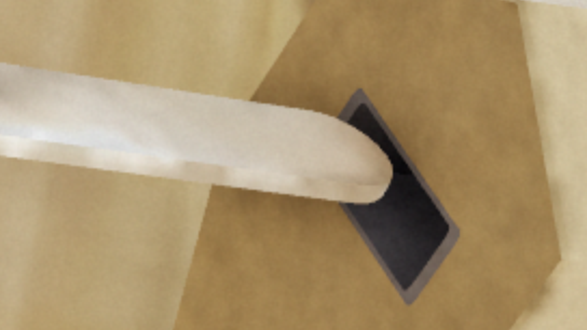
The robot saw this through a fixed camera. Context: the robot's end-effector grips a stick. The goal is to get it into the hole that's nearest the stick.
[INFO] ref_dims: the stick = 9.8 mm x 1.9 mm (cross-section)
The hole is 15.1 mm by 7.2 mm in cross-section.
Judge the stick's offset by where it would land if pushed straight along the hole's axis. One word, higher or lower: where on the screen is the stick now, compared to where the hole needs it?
higher
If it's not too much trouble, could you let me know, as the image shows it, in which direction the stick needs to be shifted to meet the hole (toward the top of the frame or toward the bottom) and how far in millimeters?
Toward the bottom of the frame, 3 mm
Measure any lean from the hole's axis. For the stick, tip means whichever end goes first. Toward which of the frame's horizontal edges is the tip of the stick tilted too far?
Toward the bottom edge
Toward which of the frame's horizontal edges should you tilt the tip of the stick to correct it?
Toward the top edge
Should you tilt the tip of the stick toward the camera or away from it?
away
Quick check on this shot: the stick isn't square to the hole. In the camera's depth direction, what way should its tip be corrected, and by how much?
Away from the camera, 5°
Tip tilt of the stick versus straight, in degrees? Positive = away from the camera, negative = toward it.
-5°
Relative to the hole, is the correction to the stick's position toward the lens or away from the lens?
Away from the lens
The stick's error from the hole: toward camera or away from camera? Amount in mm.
Toward camera, 3 mm.
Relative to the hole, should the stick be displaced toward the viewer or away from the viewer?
Away from the viewer
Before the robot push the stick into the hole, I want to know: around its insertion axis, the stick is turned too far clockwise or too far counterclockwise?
Too far counterclockwise
